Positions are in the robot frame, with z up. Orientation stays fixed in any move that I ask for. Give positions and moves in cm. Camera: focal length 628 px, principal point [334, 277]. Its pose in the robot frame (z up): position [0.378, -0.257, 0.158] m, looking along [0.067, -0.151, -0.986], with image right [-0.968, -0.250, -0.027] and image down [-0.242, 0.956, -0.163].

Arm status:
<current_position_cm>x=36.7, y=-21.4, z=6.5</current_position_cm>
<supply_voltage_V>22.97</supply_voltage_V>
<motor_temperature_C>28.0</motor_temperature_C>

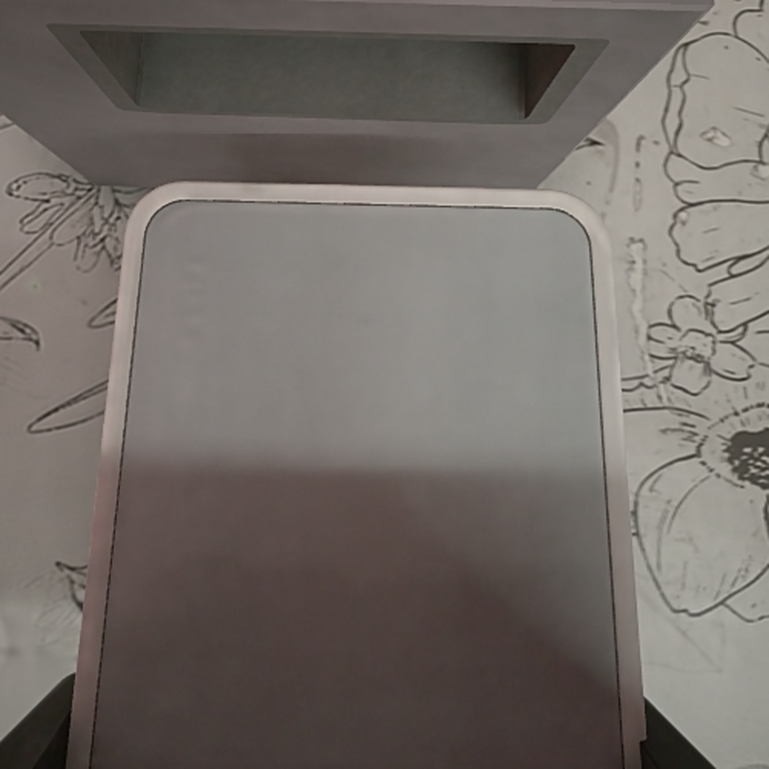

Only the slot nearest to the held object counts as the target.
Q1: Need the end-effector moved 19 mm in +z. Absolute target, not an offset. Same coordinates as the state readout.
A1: x=36.7, y=-21.4, z=8.4

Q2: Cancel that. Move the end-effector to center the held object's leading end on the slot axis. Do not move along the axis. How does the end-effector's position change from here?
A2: x=0.7, y=0.1, z=0.0
